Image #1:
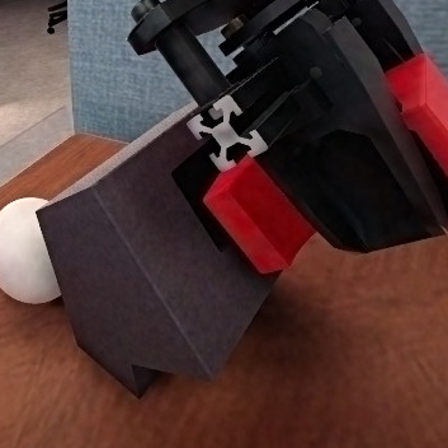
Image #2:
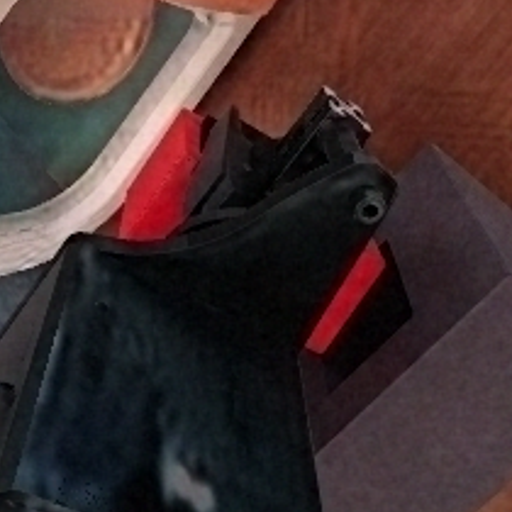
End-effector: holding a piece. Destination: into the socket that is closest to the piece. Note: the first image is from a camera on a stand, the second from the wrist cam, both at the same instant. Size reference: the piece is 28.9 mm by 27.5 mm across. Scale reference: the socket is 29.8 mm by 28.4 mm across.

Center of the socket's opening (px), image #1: [220, 187]
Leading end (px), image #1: [246, 207]
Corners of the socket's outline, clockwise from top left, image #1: [169, 173], [220, 129], [264, 199], [221, 253]
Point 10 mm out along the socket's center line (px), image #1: [243, 180]
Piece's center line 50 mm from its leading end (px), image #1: [416, 142]
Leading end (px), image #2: [341, 275]
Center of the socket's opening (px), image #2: [359, 311]
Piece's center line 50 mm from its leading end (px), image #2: [185, 190]
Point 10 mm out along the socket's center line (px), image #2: [331, 290]
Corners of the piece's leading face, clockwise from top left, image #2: [357, 205], [388, 264], [322, 356], [301, 284]
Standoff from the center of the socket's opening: 5.7 mm
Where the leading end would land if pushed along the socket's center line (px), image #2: [356, 287]
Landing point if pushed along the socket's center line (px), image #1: [233, 210]
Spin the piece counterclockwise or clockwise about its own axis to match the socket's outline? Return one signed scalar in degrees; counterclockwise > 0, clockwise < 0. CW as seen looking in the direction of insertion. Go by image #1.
-6
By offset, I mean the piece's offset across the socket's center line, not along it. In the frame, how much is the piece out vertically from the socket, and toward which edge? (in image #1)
7.9 mm, toward the bottom edge
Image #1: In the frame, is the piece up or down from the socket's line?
It's down from the line in the frame.
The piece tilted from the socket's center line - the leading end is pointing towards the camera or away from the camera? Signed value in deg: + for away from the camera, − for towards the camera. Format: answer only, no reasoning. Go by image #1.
-5
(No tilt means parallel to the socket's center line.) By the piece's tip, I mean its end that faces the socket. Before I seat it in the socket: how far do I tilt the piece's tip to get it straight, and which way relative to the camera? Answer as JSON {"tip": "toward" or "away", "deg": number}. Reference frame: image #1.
{"tip": "away", "deg": 5}
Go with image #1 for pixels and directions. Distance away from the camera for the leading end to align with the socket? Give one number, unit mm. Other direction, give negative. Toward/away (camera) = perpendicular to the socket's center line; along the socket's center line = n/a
-2.4
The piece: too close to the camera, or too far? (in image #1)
Too far
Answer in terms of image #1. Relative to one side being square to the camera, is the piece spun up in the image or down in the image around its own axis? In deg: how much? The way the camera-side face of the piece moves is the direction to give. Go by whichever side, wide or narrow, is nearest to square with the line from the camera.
Down, 26 degrees
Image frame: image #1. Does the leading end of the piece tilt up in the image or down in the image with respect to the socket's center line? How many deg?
Down, 6 degrees
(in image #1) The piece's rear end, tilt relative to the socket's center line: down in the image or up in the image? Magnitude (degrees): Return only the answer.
Up, 6 degrees
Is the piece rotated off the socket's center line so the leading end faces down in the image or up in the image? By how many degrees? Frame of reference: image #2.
Up, 8 degrees
